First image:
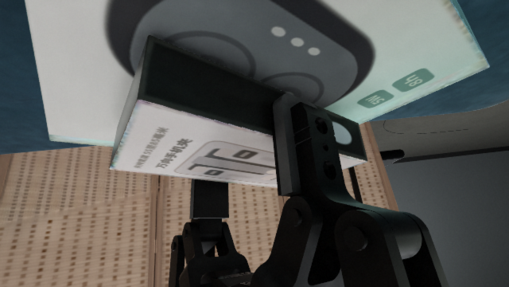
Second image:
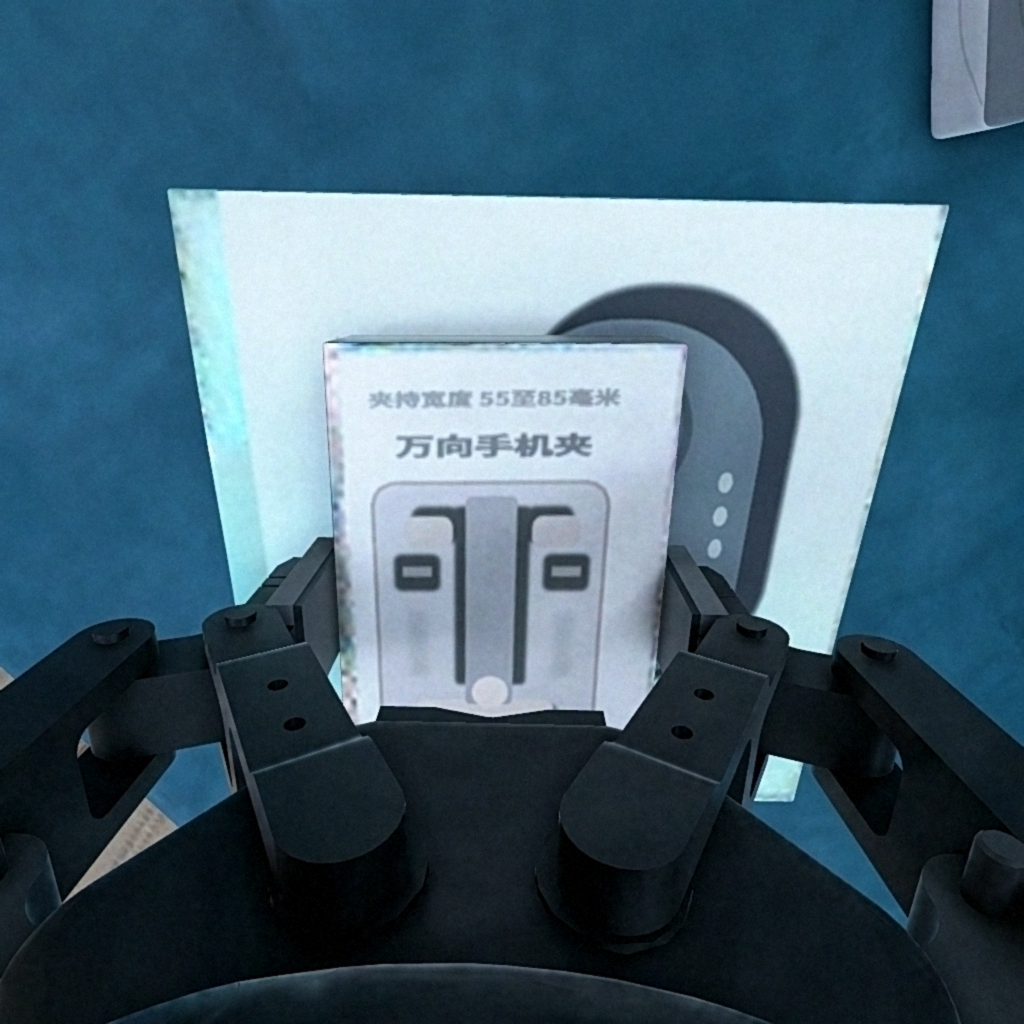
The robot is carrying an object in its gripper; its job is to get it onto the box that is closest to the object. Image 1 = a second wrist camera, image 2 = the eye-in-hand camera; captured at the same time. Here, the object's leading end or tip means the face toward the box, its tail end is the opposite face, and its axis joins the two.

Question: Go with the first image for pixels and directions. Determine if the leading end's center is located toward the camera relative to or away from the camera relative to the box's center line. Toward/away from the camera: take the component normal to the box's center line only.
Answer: away
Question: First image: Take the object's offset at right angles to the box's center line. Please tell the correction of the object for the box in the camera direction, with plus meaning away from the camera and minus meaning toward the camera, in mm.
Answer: -9.0 mm
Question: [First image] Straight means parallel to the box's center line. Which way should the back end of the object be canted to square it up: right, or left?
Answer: It should be canted right.
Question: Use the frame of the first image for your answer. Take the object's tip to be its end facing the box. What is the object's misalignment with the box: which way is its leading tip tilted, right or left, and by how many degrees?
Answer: Right, 3 degrees
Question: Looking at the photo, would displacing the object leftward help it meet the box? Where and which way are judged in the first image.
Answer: No
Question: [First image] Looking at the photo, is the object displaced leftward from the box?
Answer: Yes
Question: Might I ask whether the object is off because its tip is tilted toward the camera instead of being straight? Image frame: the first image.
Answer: No
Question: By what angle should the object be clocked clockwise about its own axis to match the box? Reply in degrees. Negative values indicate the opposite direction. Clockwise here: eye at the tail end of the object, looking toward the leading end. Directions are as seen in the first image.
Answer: 0
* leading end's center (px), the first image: [242, 125]
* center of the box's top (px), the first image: [250, 106]
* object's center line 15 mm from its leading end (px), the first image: [243, 151]
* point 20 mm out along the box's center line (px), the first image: [254, 143]
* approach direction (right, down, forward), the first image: [-0.11, -0.93, 0.34]
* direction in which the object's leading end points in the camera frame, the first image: [-0.05, -0.92, 0.38]
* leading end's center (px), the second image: [499, 566]
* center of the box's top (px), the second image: [541, 553]
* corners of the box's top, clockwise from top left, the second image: [161, 184], [952, 202], [798, 804], [262, 790]
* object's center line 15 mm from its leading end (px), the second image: [497, 592]
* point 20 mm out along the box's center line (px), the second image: [543, 592]
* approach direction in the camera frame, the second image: [0.01, -0.39, 0.92]
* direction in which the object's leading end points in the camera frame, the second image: [0.01, -0.32, 0.95]
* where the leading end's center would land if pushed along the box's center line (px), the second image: [500, 556]
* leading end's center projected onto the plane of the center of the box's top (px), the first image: [241, 115]
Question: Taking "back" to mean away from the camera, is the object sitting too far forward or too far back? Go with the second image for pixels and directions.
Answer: too far back
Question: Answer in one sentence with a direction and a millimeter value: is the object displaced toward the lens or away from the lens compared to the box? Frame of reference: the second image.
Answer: It is displaced 1.0 mm away from the lens.
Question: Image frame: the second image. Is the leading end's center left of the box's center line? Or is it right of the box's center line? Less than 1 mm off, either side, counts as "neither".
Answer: left
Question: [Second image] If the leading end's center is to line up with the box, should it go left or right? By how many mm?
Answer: 10.4 mm right
